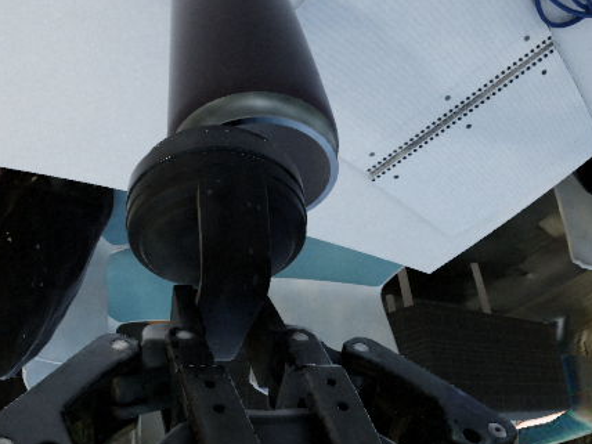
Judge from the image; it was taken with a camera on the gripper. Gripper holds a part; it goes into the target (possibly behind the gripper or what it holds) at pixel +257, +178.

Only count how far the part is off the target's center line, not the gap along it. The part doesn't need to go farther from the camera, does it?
Yes, it does.
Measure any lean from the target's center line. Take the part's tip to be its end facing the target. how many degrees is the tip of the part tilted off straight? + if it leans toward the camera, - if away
-4°
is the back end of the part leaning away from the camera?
no
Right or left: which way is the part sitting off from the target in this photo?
left
